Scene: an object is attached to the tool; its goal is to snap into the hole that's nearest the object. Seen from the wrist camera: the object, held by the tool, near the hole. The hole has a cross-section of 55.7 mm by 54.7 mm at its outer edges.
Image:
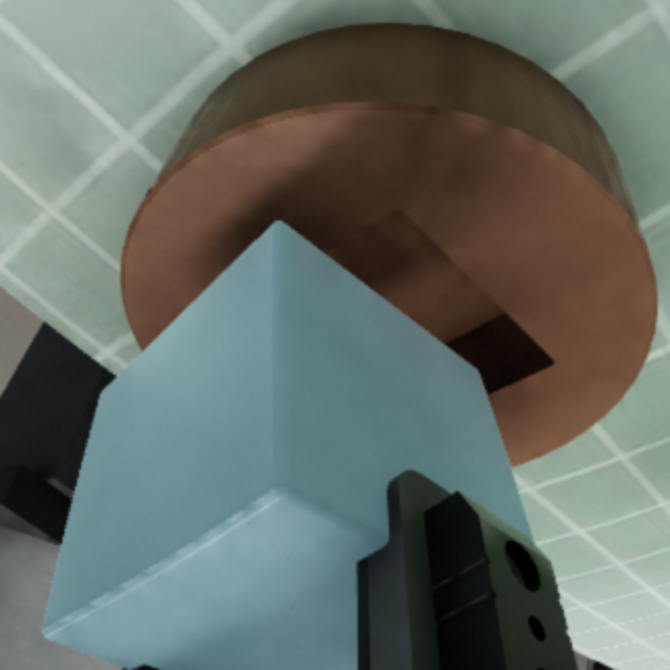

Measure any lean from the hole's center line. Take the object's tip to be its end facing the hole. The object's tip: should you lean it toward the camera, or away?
toward
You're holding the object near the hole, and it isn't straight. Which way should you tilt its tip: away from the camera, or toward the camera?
toward
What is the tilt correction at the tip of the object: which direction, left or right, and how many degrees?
Right, 11.4°
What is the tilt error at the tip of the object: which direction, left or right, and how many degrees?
Left, 11.4°
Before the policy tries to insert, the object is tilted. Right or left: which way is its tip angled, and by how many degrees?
Left, 11.4 degrees
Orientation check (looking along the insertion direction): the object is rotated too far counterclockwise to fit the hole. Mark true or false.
True
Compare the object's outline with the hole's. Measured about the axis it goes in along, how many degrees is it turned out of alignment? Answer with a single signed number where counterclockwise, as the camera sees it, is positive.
+2.2 degrees
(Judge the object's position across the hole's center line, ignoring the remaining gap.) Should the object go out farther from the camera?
Yes
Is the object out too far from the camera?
No
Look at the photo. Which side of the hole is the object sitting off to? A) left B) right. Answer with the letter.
A
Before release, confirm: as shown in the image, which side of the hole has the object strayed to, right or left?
Left
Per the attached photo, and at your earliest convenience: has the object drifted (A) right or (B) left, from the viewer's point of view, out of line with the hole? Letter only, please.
B
